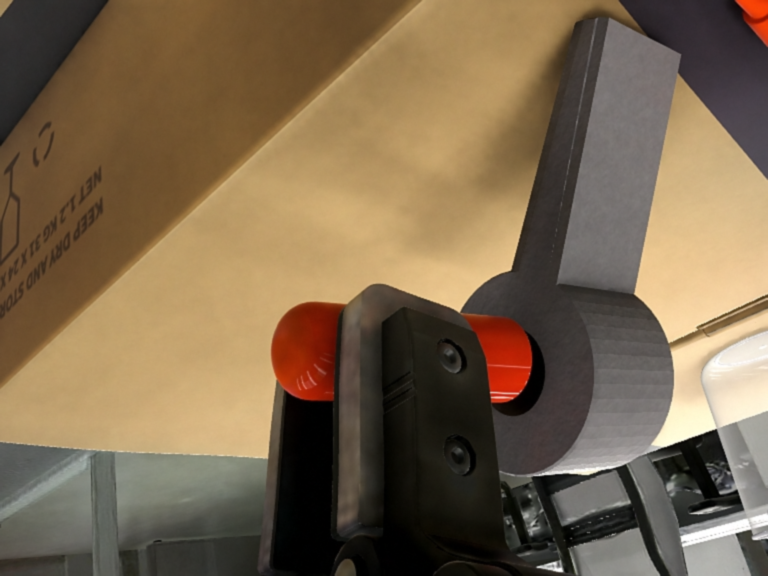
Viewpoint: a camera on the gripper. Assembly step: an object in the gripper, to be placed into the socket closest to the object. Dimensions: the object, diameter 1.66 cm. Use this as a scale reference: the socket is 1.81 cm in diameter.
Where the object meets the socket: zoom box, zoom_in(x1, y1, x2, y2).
zoom_in(220, 126, 670, 576)
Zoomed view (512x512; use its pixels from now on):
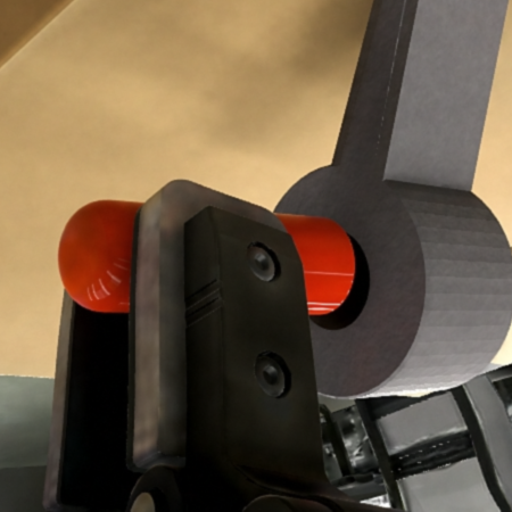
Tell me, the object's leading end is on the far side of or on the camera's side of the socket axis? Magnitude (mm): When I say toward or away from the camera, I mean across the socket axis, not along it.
3.6 mm to the camera's side
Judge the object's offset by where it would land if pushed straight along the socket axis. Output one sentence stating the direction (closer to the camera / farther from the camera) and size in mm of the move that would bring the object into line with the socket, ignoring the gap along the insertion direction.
Move it 3.6 mm farther from the camera.
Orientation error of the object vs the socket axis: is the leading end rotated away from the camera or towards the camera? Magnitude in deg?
1 degree towards
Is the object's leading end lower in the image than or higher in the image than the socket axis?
Higher
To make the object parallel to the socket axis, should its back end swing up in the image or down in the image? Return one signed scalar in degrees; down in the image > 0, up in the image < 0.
0
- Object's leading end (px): x=320, y=265
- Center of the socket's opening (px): x=331, y=278
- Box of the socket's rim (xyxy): [296, 229, 369, 330]
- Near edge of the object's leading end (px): x=356, y=266
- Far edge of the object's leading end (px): x=287, y=264
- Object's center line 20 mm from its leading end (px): x=228, y=261
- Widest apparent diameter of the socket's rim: 101 px
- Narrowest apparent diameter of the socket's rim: 73 px
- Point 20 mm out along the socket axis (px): x=245, y=276
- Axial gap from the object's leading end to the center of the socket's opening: 6.4 mm
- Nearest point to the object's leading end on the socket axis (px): x=305, y=278
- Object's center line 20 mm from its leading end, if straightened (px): x=230, y=261
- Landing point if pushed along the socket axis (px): x=346, y=266
